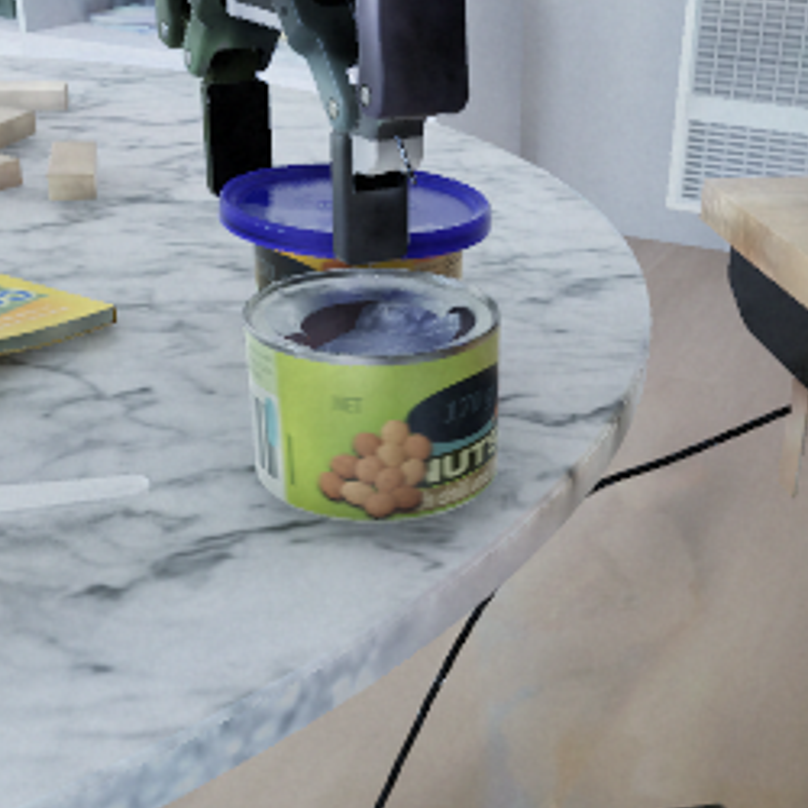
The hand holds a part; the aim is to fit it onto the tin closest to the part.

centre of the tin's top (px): [372, 308]
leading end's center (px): [356, 219]
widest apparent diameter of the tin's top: 259 px
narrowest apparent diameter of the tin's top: 89 px
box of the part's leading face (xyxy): [218, 184, 490, 261]
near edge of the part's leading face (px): [357, 261]
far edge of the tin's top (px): [371, 267]
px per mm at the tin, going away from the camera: 1.0
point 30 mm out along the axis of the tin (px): [371, 220]
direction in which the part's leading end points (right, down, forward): [-0.08, 0.88, 0.47]
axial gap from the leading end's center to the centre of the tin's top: 29.6 mm
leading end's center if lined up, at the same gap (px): [371, 221]
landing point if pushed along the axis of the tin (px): [358, 306]
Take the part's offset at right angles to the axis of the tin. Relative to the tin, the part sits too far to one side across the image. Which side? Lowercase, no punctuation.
left
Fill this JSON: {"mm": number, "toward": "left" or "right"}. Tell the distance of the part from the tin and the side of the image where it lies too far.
{"mm": 4.7, "toward": "left"}
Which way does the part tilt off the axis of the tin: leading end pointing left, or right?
left
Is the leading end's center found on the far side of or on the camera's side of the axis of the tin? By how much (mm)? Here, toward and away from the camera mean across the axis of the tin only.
Unclear from this view: probably between 4.0 mm to the camera's side and 9.0 mm to the far side. I'd look again from closer, or from another side.
